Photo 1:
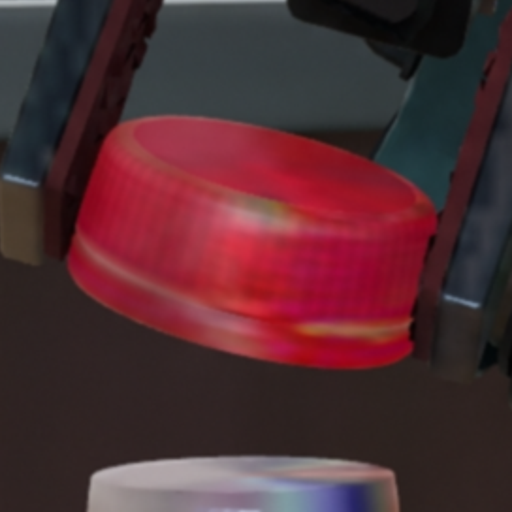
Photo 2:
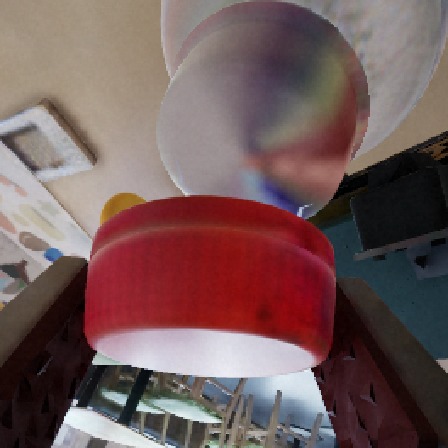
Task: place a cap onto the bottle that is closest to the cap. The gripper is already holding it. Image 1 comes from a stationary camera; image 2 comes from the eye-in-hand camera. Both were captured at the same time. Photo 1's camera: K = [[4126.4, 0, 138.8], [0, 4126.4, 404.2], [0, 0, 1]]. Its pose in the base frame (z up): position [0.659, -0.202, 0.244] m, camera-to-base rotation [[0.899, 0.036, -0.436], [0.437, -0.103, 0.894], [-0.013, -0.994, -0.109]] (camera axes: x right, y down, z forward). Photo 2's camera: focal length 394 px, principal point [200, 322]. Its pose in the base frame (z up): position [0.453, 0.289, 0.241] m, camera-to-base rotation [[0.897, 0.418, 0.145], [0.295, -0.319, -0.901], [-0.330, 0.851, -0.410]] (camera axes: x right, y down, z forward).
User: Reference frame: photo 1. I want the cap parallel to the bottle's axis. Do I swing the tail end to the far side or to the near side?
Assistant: far side
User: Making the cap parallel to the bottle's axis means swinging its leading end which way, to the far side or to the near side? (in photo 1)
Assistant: near side
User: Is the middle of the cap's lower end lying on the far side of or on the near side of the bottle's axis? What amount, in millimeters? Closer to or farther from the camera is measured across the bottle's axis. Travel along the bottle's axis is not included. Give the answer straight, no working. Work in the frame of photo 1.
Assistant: 5.0 mm to the near side
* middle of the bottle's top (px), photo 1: [242, 475]
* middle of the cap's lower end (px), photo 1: [239, 305]
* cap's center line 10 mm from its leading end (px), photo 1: [260, 224]
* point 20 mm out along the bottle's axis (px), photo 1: [240, 305]
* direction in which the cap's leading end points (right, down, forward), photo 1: [-0.22, 0.93, 0.29]
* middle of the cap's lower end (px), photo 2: [211, 263]
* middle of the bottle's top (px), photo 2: [244, 161]
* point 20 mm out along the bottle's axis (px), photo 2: [210, 244]
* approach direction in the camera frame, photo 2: [0.33, -0.85, 0.41]
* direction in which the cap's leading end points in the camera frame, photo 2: [0.07, -0.95, 0.29]
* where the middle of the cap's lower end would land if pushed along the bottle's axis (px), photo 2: [244, 182]
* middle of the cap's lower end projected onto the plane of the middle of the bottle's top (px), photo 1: [241, 480]
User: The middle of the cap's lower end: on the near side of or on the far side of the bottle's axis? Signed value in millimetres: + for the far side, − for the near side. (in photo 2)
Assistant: +4.8
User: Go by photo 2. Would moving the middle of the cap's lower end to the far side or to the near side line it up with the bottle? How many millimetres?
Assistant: 4.8 mm to the near side
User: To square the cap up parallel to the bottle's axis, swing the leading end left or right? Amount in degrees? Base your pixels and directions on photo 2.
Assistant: 17° right
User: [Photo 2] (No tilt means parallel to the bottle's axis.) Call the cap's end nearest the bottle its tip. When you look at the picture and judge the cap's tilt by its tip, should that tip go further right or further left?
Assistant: The tip should go further right.
